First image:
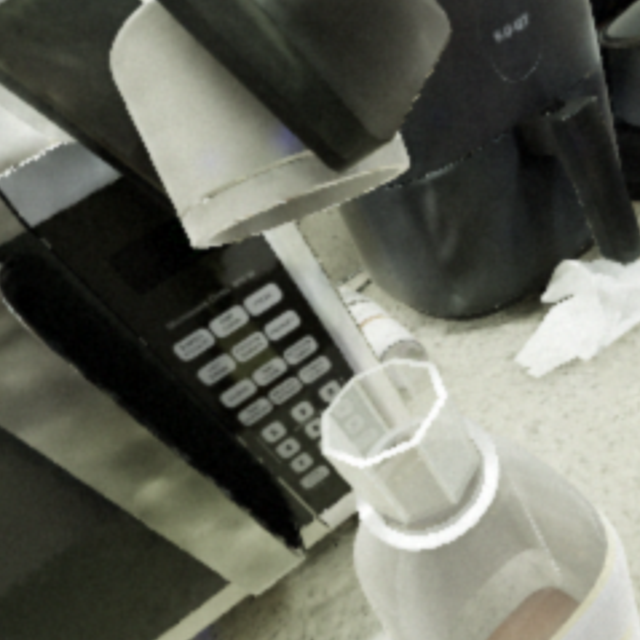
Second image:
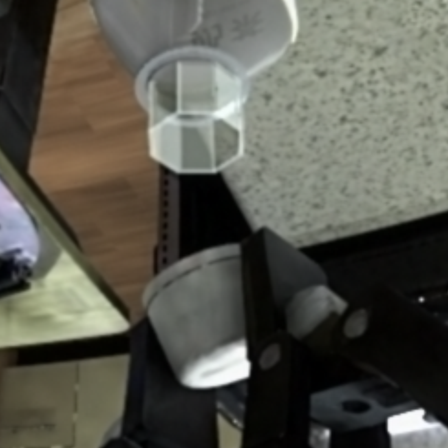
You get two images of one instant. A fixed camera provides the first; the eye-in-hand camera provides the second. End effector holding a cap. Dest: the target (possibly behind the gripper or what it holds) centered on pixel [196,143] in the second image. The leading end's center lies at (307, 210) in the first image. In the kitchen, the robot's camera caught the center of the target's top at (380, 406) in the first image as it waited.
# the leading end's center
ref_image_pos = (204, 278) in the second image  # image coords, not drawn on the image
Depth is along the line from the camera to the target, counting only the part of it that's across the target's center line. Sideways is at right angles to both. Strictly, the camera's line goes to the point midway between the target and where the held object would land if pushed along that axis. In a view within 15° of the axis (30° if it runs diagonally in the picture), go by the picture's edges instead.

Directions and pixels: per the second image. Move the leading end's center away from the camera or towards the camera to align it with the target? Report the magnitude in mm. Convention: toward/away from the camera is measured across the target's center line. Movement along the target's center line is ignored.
towards, 6.3 mm
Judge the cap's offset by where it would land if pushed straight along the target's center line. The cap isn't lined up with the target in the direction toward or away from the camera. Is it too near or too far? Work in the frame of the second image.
Too far
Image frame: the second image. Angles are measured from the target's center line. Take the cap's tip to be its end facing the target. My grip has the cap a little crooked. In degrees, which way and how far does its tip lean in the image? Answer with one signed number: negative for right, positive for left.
20°
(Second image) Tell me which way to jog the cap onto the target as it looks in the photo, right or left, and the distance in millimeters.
Left, 1.1 millimeters
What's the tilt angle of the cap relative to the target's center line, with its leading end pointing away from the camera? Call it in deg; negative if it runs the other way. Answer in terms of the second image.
-4
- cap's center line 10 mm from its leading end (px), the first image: (275, 137)
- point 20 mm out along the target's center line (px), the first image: (327, 326)
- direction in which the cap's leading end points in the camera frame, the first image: [0.38, 0.89, 0.25]
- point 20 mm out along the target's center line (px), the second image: (197, 205)
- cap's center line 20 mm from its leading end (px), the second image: (238, 350)
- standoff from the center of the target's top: 37.1 mm
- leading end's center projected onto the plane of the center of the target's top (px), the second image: (200, 159)
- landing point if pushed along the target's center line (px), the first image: (410, 388)
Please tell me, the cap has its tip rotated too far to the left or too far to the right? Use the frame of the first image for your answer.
Too far to the left.
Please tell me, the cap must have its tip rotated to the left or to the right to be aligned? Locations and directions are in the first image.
To the right.
